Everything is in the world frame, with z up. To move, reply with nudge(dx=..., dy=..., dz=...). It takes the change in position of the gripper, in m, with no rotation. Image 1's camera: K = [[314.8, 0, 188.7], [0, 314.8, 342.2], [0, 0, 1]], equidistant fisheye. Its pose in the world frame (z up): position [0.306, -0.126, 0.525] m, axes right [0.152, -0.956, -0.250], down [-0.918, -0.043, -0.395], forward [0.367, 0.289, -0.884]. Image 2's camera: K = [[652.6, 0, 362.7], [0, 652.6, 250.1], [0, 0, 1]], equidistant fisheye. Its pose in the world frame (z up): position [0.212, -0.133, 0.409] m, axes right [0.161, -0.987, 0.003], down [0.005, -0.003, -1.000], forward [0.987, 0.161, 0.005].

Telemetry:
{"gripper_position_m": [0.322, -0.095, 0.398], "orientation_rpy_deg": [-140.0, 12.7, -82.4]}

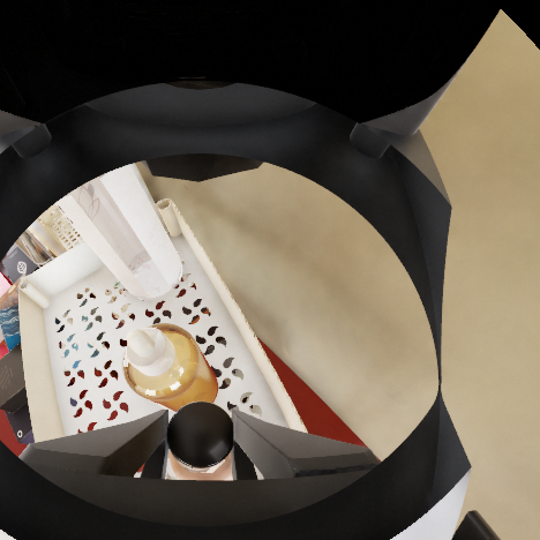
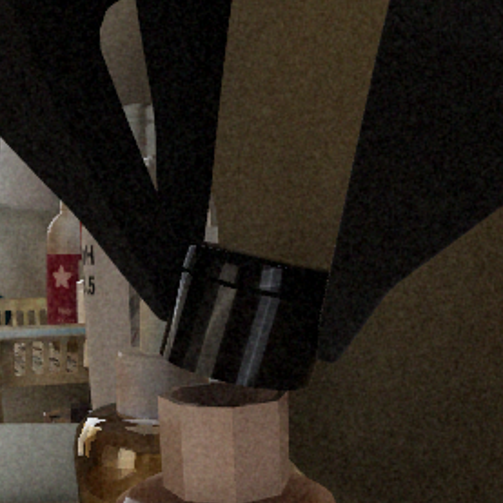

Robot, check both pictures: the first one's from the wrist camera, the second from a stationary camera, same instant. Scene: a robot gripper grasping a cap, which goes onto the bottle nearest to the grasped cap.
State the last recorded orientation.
[-140.0, 12.7, -82.4]
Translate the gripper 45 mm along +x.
nudge(dx=0.045, dy=0.000, dz=0.000)
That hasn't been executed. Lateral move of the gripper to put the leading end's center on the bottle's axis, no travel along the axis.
nudge(dx=-0.004, dy=0.001, dz=0.000)
